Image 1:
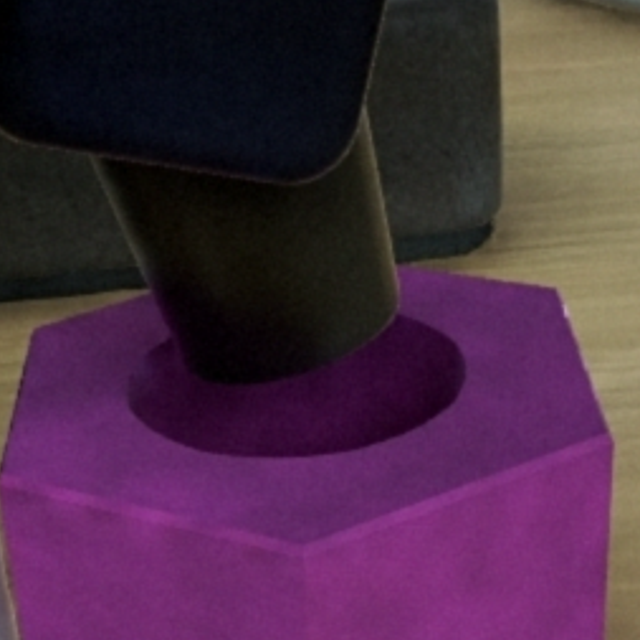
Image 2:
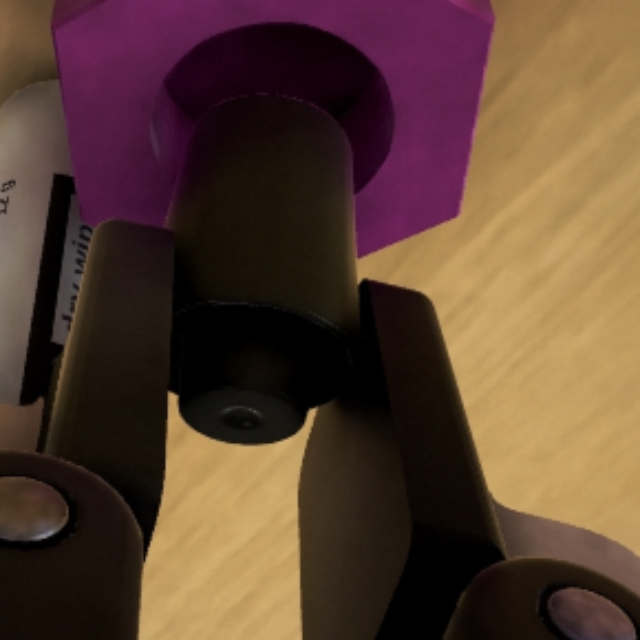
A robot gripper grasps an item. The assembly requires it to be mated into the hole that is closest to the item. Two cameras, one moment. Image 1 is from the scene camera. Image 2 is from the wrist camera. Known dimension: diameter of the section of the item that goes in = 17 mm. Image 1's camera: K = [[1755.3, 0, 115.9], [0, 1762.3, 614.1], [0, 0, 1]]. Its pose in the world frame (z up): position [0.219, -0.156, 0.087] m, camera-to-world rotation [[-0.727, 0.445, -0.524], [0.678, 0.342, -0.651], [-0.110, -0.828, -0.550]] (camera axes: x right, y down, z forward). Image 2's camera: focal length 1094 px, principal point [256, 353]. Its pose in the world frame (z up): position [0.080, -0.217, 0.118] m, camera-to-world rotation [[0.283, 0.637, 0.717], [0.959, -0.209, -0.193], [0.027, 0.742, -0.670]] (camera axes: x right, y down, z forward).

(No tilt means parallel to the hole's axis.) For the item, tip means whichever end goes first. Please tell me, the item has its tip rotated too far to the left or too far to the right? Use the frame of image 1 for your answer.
Too far to the right.
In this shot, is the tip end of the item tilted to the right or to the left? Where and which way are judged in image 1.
It's tilted to the right.
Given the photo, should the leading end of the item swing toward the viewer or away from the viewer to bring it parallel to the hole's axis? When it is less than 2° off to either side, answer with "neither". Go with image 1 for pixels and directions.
neither
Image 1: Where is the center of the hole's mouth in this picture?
[294, 375]
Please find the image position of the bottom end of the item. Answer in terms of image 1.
[290, 329]
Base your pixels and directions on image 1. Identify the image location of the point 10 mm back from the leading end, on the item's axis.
[247, 191]
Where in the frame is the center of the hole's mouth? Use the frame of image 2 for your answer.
[272, 131]
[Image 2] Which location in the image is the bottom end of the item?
[269, 151]
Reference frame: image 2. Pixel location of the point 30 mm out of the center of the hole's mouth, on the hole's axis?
[287, 373]
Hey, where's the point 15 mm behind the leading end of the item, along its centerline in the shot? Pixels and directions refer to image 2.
[255, 285]
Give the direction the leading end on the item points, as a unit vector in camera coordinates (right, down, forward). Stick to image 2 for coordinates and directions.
[0.09, -0.85, 0.52]
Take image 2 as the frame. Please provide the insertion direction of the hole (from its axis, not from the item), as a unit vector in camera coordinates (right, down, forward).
[-0.03, -0.74, 0.67]
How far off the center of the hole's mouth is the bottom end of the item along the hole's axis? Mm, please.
3.2 mm
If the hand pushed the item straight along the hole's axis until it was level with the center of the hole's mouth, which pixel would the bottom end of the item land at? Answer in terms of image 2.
[268, 130]
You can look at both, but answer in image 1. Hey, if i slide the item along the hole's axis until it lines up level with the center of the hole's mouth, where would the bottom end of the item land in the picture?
[293, 372]
